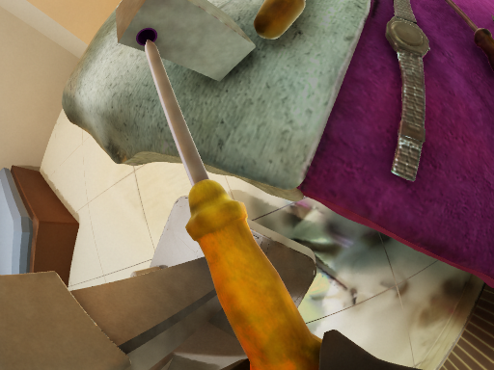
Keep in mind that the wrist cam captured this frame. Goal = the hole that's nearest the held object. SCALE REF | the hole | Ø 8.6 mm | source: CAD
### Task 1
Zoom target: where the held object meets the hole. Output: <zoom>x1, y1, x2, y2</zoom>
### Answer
<zoom>90, 0, 190, 100</zoom>
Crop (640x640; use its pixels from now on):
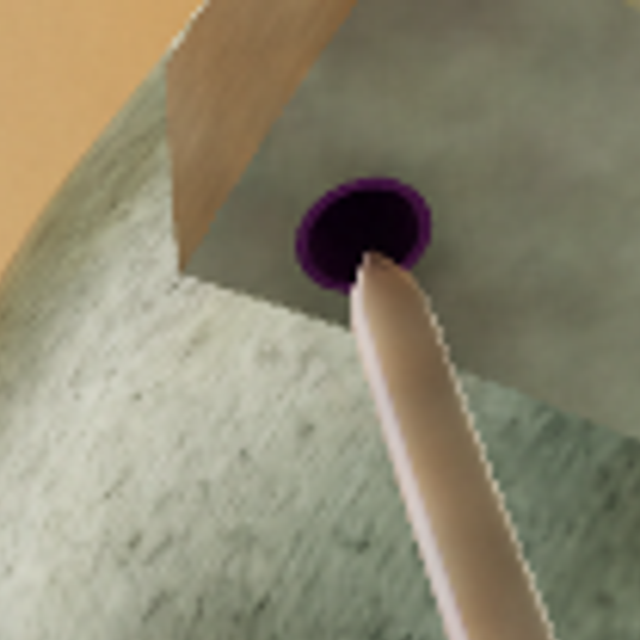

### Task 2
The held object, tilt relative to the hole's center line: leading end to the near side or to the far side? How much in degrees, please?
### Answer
1 degree to the near side

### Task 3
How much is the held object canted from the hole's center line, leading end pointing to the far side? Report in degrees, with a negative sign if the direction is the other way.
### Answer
-1

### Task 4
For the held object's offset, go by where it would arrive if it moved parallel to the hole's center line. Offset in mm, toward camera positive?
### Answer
5.0 mm

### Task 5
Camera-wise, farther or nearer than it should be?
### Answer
Nearer

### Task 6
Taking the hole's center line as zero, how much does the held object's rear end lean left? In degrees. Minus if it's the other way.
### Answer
0
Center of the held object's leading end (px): (371, 256)
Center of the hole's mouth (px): (363, 236)
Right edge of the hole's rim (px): (418, 217)
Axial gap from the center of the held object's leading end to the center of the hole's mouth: 11.9 mm
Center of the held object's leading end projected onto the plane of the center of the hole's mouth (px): (350, 183)
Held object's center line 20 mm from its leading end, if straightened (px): (420, 417)
